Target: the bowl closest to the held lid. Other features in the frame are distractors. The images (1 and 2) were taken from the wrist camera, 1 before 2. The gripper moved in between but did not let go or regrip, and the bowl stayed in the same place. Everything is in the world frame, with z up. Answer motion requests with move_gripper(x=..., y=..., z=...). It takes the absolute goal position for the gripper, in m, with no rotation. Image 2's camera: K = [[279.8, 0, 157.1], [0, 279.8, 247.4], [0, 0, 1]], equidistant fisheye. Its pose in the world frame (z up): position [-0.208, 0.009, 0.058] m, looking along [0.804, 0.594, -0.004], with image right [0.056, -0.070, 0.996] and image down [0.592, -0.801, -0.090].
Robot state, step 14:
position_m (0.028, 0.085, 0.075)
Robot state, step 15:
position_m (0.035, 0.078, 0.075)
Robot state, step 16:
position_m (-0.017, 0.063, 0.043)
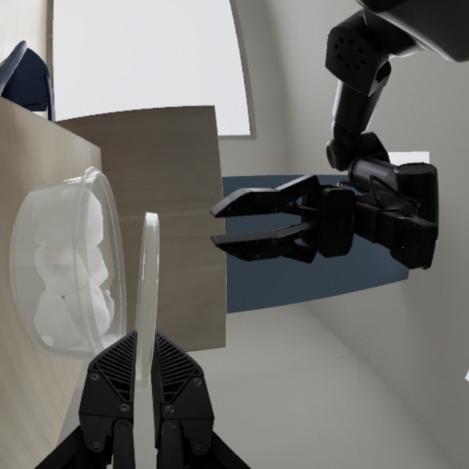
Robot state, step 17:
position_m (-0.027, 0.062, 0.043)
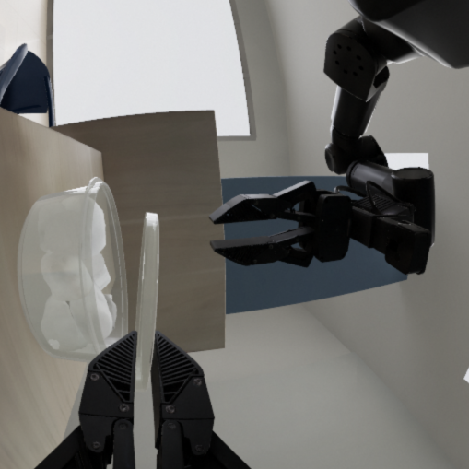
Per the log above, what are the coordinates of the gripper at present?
(-0.027, 0.062, 0.043)
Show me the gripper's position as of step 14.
(0.028, 0.085, 0.075)
